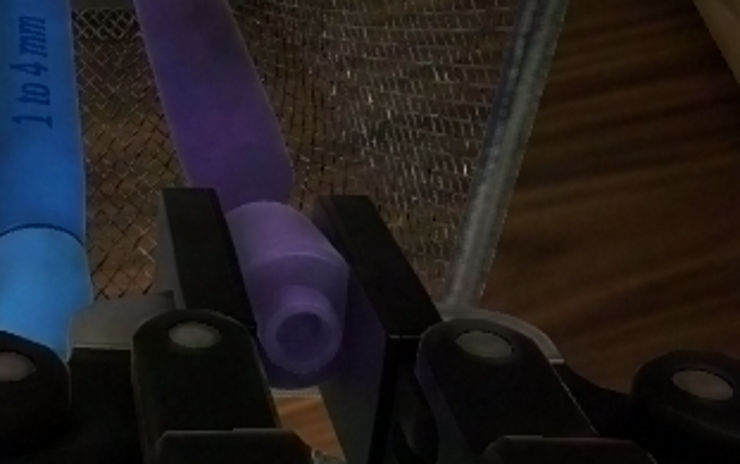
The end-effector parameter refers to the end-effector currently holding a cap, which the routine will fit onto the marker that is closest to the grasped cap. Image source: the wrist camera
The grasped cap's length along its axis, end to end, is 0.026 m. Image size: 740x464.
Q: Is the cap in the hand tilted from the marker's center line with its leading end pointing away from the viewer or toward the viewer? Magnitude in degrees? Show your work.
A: If it were straight, the cap would be seen about 40° from end-on
It's seen about 23° from end-on
Its back end leans 40 - 23 = 17° toward the viewer, so its leading end points away from the viewer
Answer: away, 17°
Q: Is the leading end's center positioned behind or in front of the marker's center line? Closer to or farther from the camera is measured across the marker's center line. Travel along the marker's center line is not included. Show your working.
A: Leading end at (261, 256), marker at (243, 184)
Gap along the axis ≈ 28.5 mm
Pushed straight on, it lands at (224, 138)
Its miss has a component of 49.4 px toward the viewer
Scale that way ≈ 5.4 px/mm
Offset = 49.4 / 5.4 = 9.1 mm
Answer: in front
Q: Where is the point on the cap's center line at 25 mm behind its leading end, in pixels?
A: (299, 335)
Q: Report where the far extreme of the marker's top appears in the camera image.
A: (255, 222)
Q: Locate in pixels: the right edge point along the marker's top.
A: (294, 168)
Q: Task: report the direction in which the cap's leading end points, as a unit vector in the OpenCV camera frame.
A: [-0.01, -0.30, 0.95]
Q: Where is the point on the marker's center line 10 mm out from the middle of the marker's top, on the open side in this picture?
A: (256, 223)
